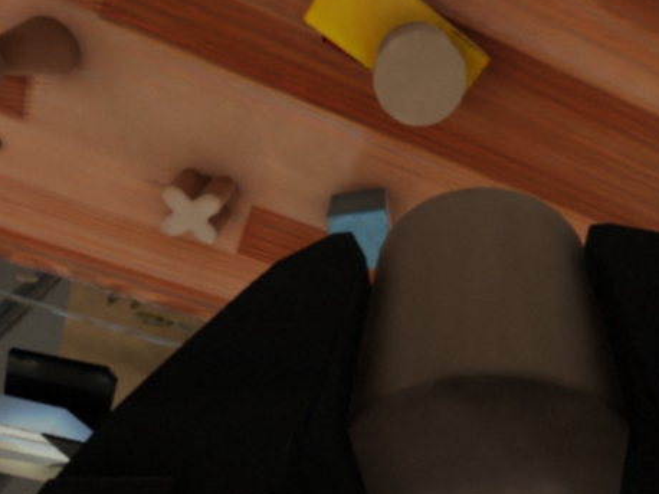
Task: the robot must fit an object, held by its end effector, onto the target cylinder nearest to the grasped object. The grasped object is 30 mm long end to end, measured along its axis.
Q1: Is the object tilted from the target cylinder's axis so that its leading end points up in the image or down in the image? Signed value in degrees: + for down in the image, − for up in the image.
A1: -8

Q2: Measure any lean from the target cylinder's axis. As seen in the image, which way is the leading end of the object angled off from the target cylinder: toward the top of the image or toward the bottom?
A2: top

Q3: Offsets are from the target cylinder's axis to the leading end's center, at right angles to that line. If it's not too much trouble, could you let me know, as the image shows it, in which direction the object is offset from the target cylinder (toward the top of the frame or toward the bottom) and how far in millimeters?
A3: Toward the bottom of the frame, 8.9 mm

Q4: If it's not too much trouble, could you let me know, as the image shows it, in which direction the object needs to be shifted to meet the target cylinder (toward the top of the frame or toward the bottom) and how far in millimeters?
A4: Toward the top of the frame, 8.9 mm

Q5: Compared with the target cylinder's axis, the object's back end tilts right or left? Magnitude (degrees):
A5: Left, 7 degrees

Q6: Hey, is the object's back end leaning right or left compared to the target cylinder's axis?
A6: Left
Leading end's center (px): (479, 275)
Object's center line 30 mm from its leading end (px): (487, 475)
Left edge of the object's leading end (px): (377, 269)
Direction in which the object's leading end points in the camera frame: [0.08, -0.57, 0.82]
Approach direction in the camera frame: [-0.04, -0.45, 0.89]

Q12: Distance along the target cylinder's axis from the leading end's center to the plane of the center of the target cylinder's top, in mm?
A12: Can't tell exactly when looking along the axis: probably 86 to 103 mm. A side view would help.
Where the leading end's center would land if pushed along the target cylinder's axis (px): (429, 109)
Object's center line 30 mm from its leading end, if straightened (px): (531, 446)
